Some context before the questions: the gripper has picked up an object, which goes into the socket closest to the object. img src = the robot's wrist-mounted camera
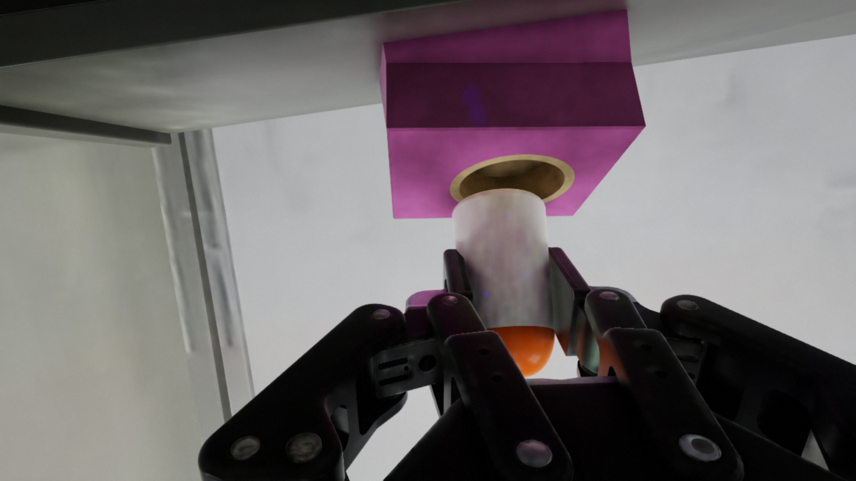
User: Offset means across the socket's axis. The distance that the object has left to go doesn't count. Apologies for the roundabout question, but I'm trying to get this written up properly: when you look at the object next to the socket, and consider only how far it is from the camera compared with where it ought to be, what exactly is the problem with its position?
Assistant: It's too far from the camera

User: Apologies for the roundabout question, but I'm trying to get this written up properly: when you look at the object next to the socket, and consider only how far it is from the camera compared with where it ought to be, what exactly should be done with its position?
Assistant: Move it closer to the camera
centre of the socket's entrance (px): (511, 186)
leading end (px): (497, 206)
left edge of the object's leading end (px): (453, 211)
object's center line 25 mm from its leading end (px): (503, 272)
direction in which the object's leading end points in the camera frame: [-0.03, -0.93, 0.36]
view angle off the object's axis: 66°
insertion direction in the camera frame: [-0.03, -0.94, 0.35]
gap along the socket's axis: 0.0038 m
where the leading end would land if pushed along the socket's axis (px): (496, 197)
